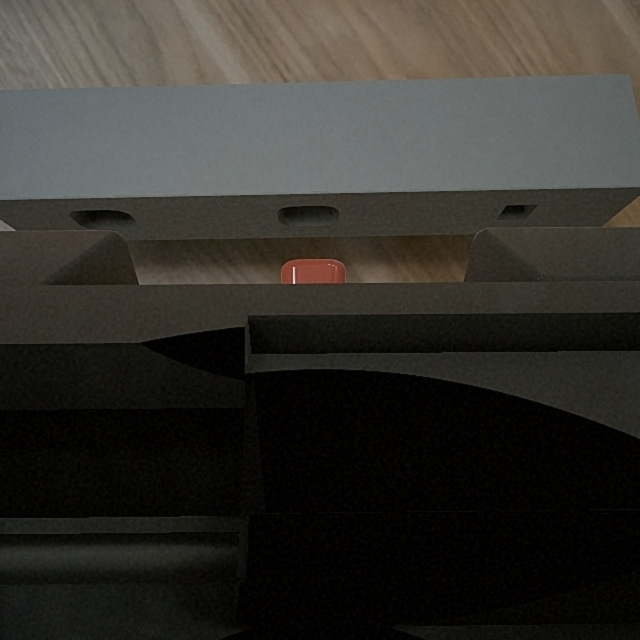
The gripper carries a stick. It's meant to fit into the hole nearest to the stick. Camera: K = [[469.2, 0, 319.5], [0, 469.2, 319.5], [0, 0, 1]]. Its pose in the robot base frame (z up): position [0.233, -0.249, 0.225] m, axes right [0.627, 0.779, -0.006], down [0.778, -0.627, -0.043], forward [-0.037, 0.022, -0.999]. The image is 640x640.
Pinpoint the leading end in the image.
(313,262)
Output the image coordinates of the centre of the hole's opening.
(308,216)
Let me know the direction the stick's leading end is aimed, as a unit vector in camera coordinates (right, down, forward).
[-0.01, -0.96, 0.26]
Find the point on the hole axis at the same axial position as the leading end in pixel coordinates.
(308,274)
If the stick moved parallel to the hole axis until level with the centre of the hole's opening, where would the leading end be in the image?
(313,200)
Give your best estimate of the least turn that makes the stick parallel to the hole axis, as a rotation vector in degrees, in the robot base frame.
[0, 0, 0]
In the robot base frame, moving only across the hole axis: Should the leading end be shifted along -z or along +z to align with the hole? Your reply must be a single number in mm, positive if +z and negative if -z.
-10.9
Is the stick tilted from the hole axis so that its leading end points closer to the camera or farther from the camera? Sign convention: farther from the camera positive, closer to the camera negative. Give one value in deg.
0
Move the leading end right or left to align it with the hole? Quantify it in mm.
1.7 mm left
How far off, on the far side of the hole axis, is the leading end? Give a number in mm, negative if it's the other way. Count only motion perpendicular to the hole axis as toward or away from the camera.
-11.2
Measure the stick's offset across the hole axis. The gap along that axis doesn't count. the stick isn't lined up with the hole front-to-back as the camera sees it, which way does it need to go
back, away from the camera
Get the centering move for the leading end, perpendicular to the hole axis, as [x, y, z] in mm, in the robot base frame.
[0.7, -3.0, -10.9]
